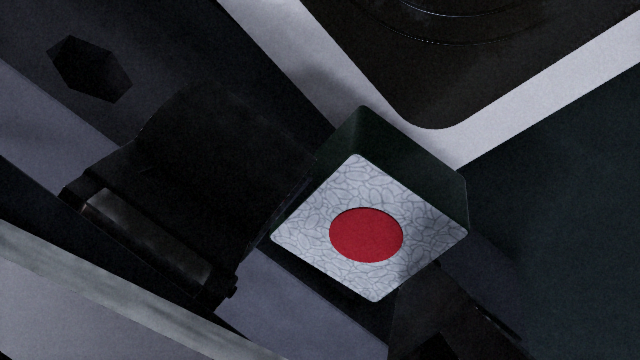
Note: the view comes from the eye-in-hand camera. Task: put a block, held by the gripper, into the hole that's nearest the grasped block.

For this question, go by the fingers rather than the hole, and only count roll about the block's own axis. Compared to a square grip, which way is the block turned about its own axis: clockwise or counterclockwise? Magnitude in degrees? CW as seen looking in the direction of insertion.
10.0° counterclockwise

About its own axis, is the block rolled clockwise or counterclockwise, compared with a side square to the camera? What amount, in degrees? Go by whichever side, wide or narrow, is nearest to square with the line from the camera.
25.8° counterclockwise

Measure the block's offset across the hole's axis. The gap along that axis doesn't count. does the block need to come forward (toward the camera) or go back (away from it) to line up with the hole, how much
back, 3 mm

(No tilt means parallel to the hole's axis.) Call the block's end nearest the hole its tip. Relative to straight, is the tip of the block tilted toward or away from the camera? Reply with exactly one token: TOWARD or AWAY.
AWAY

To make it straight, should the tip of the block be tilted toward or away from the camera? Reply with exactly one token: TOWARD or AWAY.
TOWARD

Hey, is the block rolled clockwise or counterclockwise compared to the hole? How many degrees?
3.7° counterclockwise

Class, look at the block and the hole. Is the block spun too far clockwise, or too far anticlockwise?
anticlockwise

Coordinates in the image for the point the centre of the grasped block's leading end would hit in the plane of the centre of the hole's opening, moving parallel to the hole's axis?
(316, 253)

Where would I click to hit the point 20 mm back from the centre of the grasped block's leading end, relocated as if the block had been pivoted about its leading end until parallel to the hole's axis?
(376, 205)

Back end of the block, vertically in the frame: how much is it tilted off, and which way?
2.3°, up

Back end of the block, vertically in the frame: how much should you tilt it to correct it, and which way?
2.3°, down

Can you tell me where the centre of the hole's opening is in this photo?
(310, 237)

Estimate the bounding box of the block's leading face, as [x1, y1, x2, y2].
[265, 187, 379, 305]

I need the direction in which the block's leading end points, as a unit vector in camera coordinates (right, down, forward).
[-0.59, 0.59, 0.56]
